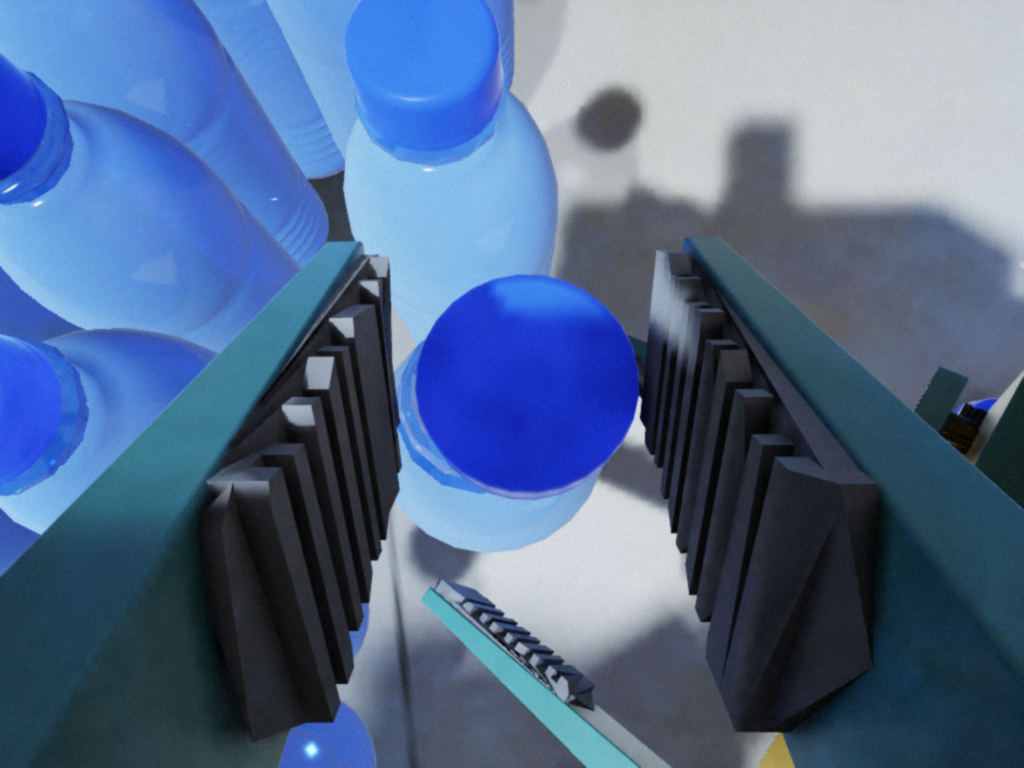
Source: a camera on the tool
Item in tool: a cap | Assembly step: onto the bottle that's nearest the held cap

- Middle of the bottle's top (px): (475,390)
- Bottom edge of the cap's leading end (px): (526,500)
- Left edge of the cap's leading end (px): (425,397)
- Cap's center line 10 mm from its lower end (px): (526,383)
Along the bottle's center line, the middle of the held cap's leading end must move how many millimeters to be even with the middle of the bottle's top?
Can't tell exactly from nearly end-on: probably 2 to 13 mm. A side view would help.
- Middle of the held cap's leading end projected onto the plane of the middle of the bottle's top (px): (525,408)
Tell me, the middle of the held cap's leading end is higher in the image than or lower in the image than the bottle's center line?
Lower
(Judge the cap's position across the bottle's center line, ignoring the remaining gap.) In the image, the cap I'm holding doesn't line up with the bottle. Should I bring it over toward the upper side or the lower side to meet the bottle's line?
upper
